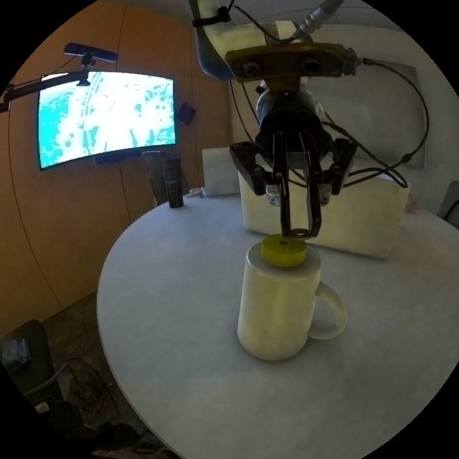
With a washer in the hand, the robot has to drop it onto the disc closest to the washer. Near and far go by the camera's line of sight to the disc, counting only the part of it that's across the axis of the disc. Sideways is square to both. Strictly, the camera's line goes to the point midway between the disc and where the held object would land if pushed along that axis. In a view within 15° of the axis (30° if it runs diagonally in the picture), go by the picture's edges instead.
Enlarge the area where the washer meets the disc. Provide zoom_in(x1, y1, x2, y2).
zoom_in(250, 200, 370, 320)
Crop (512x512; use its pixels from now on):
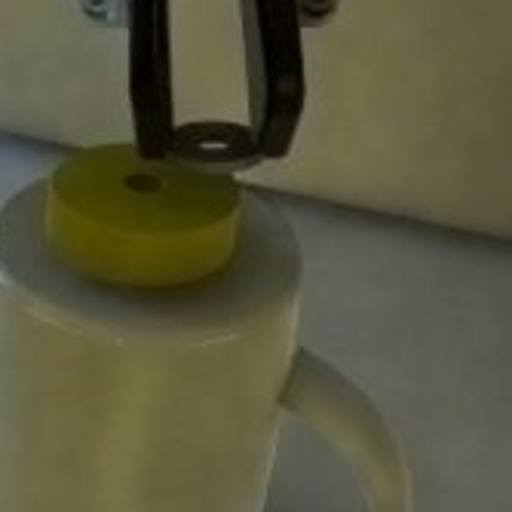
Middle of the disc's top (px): (145,182)
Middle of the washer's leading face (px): (213,150)
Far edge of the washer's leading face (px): (213,130)
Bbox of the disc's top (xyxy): [48, 141, 241, 233]
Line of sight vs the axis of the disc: 62.7°
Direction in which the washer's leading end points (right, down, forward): [0.12, 0.93, 0.35]
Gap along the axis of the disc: 0.83 cm
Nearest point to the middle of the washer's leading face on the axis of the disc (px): (148,141)
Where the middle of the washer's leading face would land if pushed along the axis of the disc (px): (208,192)
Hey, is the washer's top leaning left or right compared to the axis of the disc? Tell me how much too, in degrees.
Left, 4.8°
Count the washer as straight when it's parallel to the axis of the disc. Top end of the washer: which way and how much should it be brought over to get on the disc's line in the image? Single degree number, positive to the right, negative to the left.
4.8°
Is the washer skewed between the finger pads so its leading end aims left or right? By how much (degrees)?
Unclear from this view: somewhere between 18.0° left and 46.0° right. I'd look again from closer, or from another side.
